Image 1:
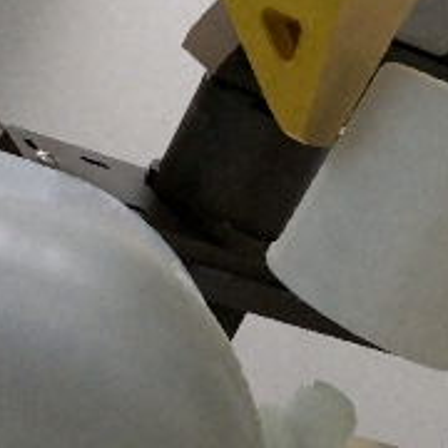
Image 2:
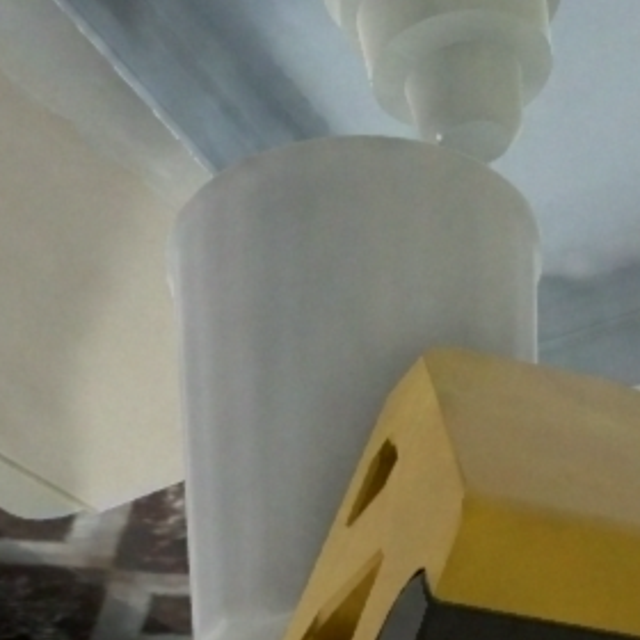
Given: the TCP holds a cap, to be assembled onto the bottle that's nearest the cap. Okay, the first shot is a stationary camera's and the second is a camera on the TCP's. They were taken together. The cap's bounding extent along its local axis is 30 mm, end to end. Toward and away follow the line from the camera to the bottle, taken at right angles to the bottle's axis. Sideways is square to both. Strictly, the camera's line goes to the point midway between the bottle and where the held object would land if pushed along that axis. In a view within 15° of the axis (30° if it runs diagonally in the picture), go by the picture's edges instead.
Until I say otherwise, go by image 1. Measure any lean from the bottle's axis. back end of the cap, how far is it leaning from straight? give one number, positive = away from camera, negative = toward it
+3°
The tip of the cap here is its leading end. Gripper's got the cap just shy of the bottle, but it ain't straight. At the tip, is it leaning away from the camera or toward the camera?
Toward
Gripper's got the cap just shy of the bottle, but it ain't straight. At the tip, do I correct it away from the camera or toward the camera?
Away
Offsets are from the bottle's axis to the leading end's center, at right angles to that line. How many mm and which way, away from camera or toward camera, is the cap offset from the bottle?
9 mm away from the camera.
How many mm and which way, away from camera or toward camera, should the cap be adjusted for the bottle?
9 mm toward the camera.
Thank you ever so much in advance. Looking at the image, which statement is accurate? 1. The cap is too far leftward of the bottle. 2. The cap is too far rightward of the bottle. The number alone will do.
1
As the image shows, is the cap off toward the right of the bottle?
No
